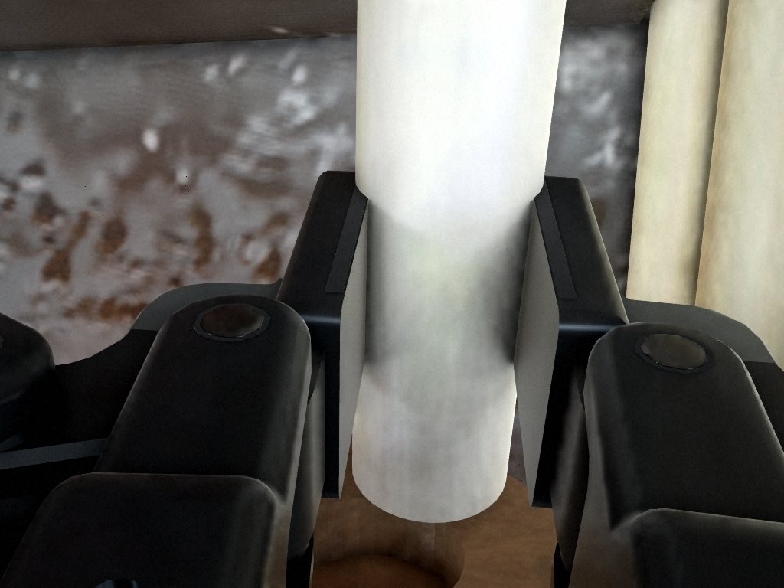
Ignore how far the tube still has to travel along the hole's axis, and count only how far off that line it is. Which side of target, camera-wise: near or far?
Far.

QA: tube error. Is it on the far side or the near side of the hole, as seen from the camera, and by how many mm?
Far side, 3 mm

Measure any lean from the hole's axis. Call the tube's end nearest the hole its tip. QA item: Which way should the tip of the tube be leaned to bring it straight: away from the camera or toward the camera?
The tip should be leaned 7.2° toward the camera.

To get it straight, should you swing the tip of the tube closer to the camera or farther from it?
closer

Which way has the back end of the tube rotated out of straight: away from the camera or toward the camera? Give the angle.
Toward the camera, 7.2°

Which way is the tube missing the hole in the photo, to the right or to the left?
It's missing it to the right.
